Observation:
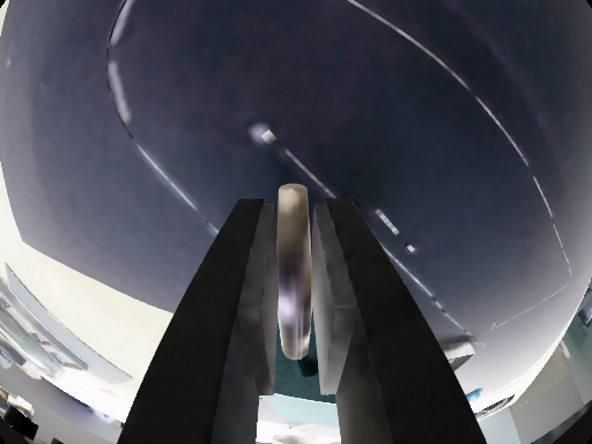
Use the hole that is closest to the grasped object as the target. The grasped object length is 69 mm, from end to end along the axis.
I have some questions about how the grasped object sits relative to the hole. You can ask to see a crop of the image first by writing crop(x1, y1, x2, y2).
crop(250, 300, 370, 420)
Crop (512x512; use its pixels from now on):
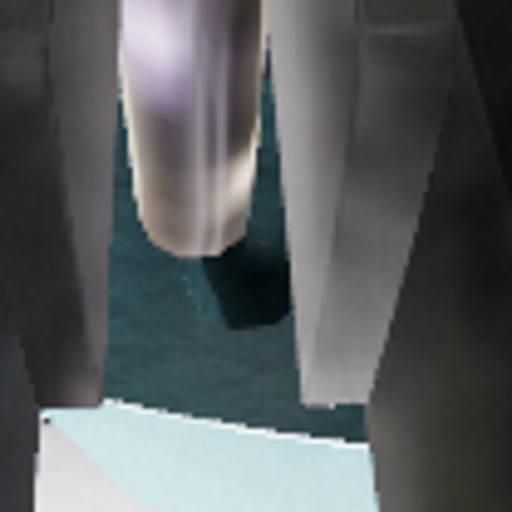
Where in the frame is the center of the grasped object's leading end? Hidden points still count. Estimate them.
(194, 210)
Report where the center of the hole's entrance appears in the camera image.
(249, 271)
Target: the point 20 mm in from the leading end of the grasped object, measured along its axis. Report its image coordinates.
(192, 93)
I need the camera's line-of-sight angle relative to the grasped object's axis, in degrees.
29
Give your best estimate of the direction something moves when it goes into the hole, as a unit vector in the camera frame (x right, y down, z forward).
[0.17, 0.82, 0.54]
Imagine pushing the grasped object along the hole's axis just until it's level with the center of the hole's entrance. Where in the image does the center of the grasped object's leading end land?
(213, 258)
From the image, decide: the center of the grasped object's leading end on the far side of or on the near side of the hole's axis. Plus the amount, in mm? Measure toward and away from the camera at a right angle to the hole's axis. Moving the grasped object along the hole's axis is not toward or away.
2.8 mm to the far side
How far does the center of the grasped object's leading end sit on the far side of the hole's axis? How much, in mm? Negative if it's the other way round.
2.8
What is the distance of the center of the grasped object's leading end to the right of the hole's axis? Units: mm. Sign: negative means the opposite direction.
-3.0
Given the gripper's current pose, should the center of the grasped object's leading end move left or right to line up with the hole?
Right
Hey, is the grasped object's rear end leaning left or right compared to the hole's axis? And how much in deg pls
9° right
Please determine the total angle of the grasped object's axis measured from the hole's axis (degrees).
9
